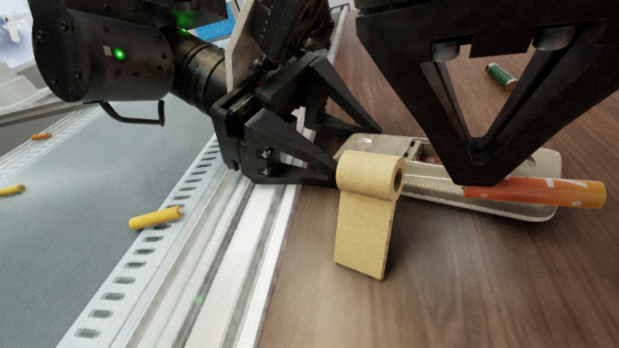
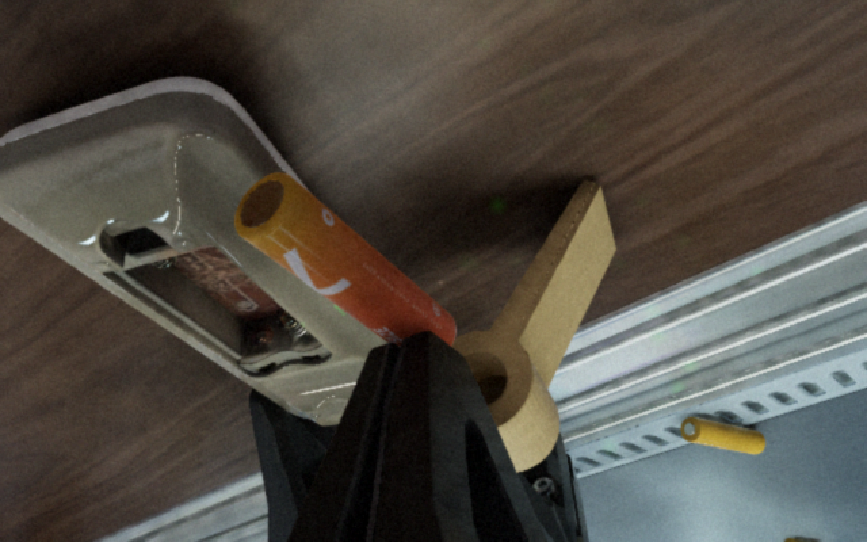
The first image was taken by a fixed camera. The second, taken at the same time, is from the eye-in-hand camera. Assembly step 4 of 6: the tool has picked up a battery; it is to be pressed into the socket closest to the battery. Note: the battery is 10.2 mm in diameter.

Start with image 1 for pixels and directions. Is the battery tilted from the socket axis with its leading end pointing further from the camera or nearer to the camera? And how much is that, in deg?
Nearer, 10°
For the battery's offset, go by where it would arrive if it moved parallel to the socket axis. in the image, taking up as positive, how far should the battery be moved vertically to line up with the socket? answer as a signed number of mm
-3 mm
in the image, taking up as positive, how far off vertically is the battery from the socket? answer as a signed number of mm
+3 mm
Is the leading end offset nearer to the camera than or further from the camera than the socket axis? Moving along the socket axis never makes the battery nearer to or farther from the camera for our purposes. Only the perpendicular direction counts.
Nearer
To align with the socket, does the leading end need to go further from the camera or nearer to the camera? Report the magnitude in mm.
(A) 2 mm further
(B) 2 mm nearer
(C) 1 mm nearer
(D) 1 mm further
A
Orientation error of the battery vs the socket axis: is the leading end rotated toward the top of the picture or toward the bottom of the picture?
Down
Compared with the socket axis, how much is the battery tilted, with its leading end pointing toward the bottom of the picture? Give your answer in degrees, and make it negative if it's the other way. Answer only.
6
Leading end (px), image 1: (461, 184)
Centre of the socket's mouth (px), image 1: (398, 180)
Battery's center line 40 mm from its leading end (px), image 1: (583, 194)
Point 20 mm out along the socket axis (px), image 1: (442, 187)
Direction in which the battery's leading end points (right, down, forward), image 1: [-0.91, -0.07, 0.40]
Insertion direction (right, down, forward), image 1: [-0.82, -0.17, 0.55]
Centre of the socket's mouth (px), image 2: (478, 379)
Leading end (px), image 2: (435, 340)
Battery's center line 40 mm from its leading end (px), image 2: (282, 219)
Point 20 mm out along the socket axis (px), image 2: (447, 338)
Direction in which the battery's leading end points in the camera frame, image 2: [0.51, 0.47, 0.72]
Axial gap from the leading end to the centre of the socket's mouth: 27 mm
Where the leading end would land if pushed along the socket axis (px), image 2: (479, 396)
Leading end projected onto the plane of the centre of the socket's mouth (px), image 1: (397, 174)
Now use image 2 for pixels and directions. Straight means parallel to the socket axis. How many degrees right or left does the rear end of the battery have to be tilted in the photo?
12° right.
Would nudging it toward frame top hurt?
No
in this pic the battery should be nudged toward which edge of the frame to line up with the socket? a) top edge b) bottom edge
a
